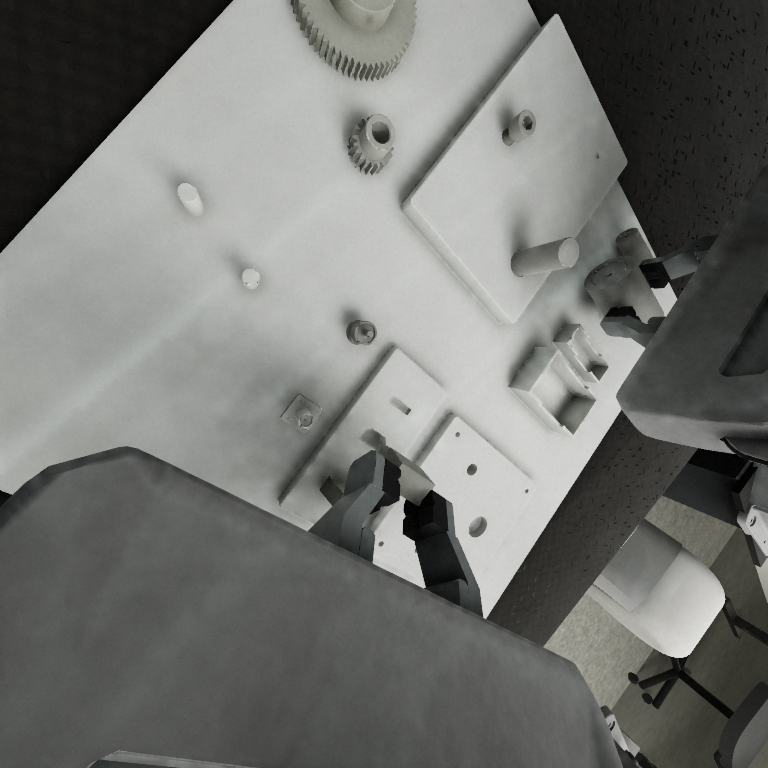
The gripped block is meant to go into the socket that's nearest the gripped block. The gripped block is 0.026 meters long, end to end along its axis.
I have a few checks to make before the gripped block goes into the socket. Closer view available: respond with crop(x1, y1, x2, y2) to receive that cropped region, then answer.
crop(310, 370, 430, 490)
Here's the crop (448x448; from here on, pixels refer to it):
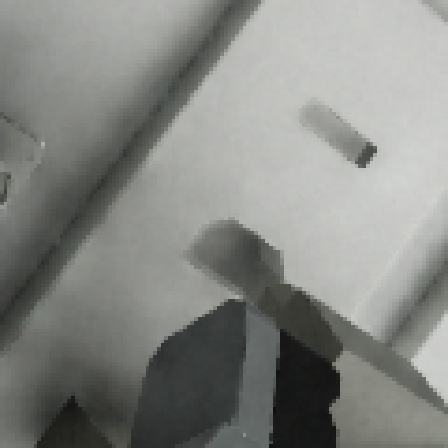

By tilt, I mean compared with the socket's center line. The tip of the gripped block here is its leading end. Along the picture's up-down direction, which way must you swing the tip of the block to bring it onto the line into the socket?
Downward

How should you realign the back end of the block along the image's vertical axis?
Tilt it up

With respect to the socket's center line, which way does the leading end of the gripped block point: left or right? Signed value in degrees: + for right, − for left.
4

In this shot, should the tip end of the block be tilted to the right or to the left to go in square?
It should be tilted to the left.

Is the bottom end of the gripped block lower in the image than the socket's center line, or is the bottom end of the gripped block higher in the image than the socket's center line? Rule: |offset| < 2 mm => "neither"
Higher

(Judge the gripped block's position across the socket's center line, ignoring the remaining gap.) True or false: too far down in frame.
False

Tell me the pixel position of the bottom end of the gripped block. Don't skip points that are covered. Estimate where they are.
(302, 327)

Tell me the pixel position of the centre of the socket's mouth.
(239, 260)

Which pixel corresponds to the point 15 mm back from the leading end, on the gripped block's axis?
(342, 382)

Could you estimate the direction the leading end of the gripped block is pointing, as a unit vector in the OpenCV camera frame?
[-0.31, -0.25, 0.92]

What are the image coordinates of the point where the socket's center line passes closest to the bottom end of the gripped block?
(332, 348)

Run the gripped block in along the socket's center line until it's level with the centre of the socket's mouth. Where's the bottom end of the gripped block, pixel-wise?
(214, 241)
